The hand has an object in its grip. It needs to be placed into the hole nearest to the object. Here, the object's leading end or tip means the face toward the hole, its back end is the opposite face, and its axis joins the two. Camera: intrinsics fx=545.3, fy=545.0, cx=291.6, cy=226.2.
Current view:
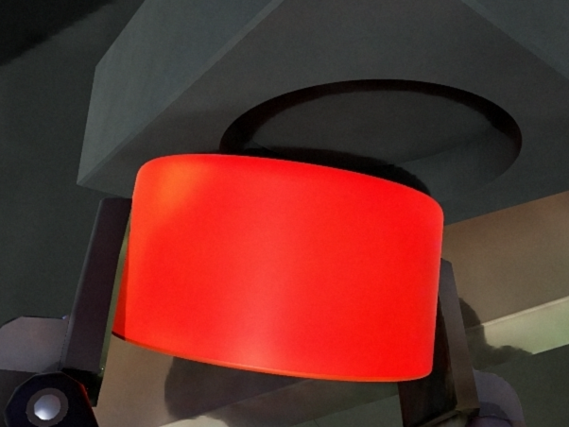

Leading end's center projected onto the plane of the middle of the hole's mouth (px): (292, 153)

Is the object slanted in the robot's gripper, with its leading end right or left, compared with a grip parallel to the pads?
Left

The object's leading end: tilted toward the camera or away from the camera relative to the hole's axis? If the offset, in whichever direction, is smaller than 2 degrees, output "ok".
Toward

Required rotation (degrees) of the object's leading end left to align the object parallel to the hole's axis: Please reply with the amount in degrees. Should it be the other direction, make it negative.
7
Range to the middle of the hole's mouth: 13.3 cm
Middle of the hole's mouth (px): (365, 162)
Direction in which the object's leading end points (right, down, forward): [0.14, -0.99, 0.08]
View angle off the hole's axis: 65 degrees
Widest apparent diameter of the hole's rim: 303 px
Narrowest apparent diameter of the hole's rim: 132 px

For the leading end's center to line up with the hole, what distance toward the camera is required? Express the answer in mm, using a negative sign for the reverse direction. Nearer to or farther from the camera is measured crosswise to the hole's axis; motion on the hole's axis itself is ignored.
-5.0

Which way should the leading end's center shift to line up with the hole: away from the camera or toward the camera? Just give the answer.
Away
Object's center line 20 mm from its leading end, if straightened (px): (289, 273)
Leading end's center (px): (291, 188)
